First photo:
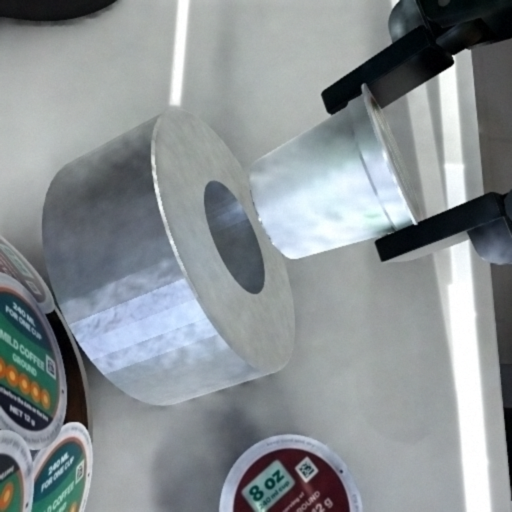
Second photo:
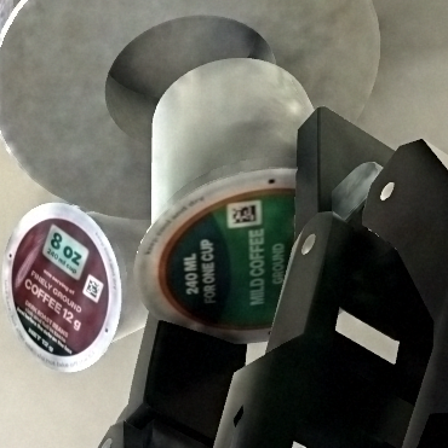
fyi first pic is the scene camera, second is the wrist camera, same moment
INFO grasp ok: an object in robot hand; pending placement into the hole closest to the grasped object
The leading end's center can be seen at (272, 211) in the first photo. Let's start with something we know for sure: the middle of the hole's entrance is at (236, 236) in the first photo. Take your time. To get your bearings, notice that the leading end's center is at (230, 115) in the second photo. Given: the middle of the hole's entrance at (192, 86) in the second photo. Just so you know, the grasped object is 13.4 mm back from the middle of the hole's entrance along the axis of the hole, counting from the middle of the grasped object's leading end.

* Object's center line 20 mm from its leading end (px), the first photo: (325, 189)
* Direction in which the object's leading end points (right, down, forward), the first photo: [-0.86, 0.34, 0.38]
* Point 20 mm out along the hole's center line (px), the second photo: (208, 142)
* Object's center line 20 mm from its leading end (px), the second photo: (244, 176)
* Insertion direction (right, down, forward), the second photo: [-0.21, -0.62, 0.75]
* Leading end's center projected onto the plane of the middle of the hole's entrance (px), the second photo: (219, 79)
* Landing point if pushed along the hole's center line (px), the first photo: (238, 226)
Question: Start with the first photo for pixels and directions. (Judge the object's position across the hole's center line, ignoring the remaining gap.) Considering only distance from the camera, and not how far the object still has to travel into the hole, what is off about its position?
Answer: It is too far from the camera
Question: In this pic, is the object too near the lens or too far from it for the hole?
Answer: Too far
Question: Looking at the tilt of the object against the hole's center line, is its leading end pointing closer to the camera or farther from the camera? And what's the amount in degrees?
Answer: 4° farther
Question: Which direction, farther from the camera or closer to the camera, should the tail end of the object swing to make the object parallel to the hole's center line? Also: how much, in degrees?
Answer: 4° farther
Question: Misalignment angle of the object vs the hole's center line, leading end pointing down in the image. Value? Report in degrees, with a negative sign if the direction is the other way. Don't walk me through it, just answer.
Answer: 0
